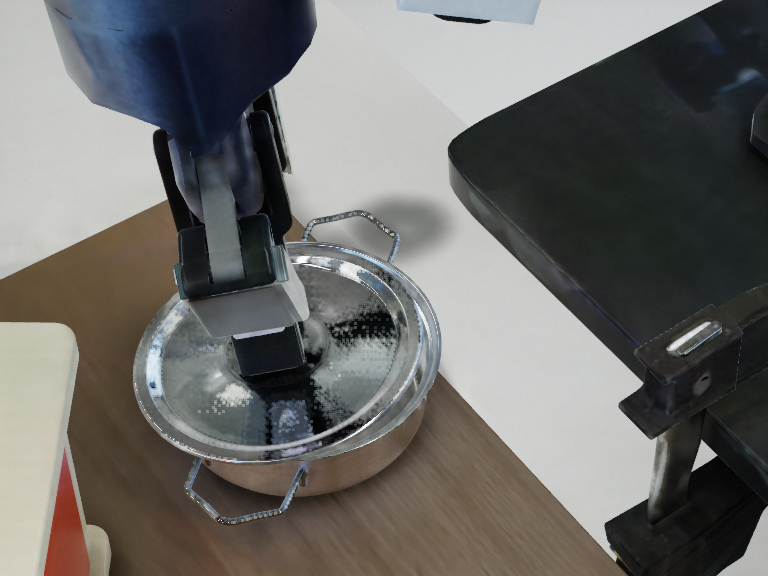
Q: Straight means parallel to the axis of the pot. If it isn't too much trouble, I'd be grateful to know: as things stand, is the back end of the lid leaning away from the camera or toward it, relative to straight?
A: Away
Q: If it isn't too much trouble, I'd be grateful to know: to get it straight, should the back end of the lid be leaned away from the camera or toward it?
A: Toward
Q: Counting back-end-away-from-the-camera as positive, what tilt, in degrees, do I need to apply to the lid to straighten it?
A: -3 degrees
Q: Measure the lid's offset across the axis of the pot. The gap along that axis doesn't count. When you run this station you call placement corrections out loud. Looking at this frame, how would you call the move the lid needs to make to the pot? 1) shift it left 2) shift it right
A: 2
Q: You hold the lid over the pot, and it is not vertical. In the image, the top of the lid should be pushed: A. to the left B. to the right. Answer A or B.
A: B
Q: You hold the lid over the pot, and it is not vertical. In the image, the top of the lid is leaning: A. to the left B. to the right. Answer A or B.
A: A
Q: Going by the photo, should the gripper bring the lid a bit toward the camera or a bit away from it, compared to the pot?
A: A bit away from the camera, 12.0 mm.
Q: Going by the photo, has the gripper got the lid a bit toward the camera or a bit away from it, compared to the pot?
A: A bit toward the camera, 12.0 mm.
